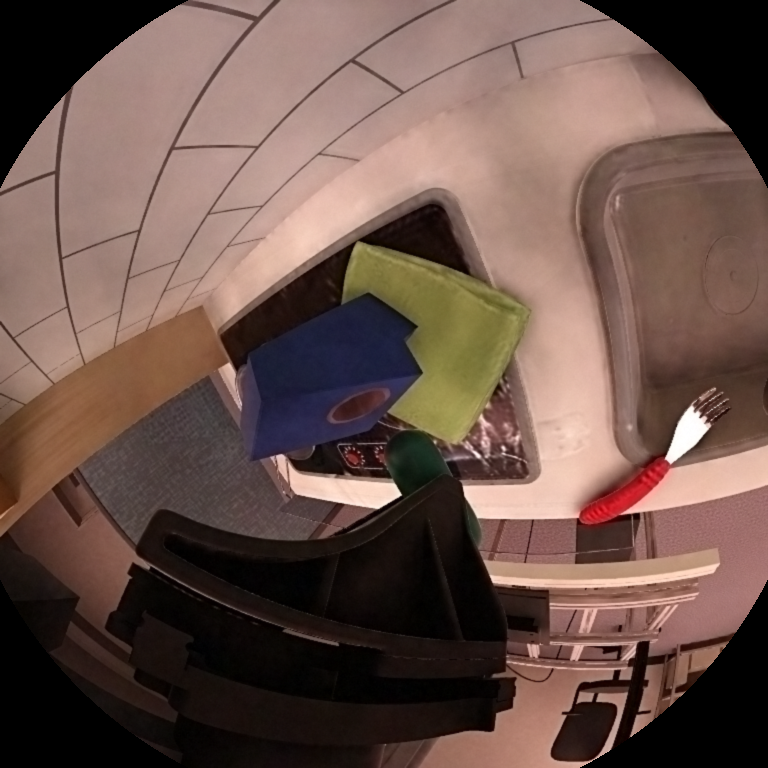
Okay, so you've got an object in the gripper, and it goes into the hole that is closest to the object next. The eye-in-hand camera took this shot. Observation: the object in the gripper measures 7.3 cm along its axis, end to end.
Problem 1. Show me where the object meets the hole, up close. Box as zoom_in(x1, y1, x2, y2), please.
zoom_in(310, 340, 460, 490)
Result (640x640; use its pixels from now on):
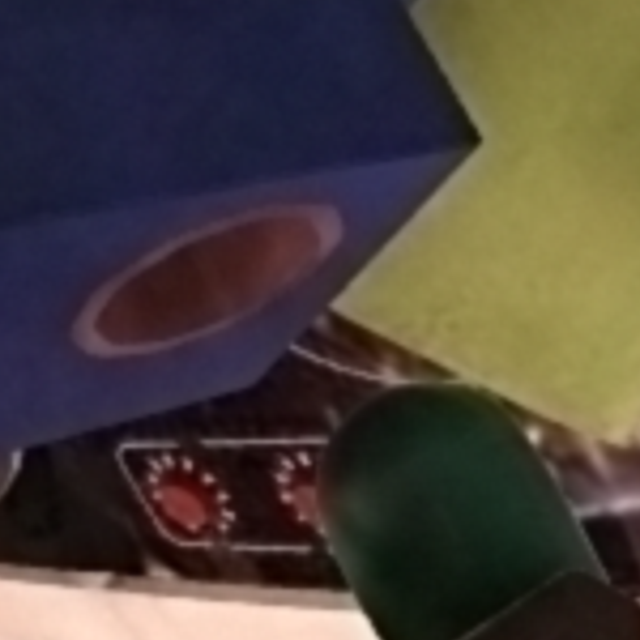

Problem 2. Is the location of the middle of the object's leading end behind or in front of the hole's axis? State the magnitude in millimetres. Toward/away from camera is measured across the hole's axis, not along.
13.4 mm behind

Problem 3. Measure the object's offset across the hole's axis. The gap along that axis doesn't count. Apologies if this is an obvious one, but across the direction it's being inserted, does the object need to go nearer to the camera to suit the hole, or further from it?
nearer
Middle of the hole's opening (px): [209, 284]
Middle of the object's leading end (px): [374, 396]
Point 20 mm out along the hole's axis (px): [286, 447]
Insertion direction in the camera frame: [-0.43, -0.83, 0.36]
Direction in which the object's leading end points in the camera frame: [-0.46, -0.83, 0.32]
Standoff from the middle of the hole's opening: 16.5 mm
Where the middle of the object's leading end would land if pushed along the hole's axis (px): [313, 275]
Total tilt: 3 degrees
